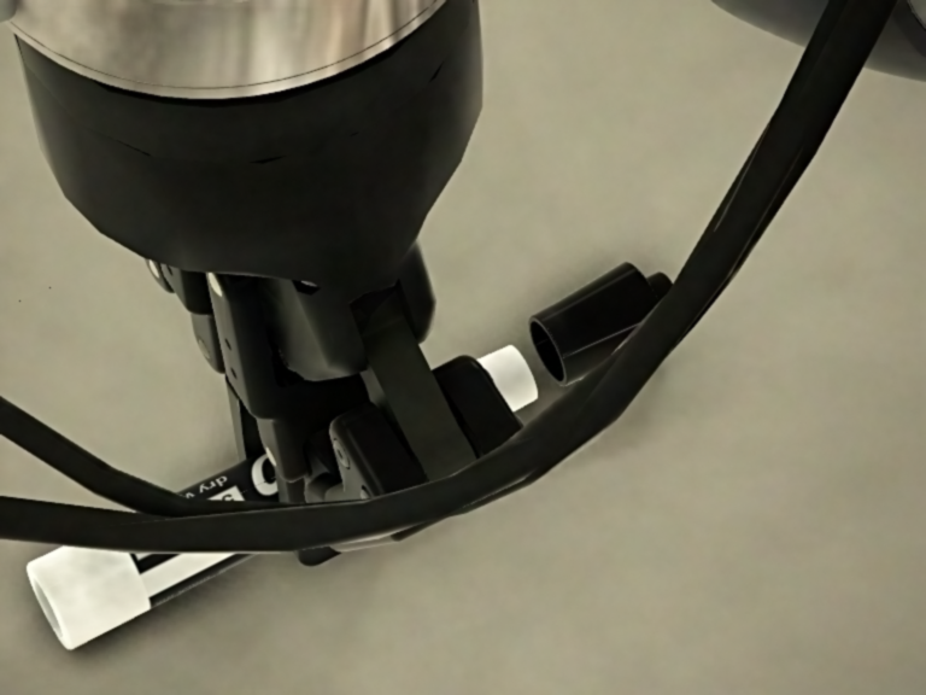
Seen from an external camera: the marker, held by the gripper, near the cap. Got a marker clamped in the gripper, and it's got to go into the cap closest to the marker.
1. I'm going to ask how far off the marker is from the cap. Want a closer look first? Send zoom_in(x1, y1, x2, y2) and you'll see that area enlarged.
zoom_in(490, 270, 650, 430)
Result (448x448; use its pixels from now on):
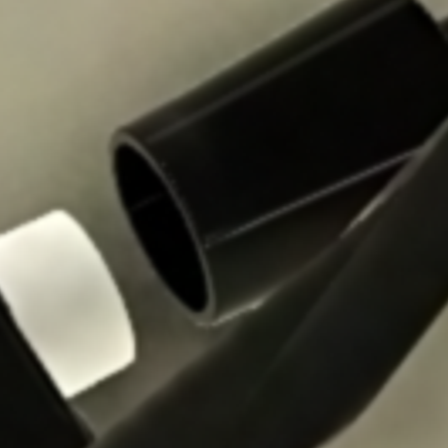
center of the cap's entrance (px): (161, 228)
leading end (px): (92, 287)
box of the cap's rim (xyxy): [114, 143, 208, 312]
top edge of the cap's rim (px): (120, 143)
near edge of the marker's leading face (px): (112, 277)
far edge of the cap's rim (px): (139, 239)
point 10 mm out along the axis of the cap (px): (39, 288)
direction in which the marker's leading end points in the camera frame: [0.87, -0.43, 0.25]
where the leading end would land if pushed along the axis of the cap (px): (168, 249)
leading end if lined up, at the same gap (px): (85, 265)
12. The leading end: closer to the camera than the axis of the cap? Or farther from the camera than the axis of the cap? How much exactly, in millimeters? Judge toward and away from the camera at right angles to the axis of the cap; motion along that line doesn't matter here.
0.8 mm farther
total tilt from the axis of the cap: 0 deg
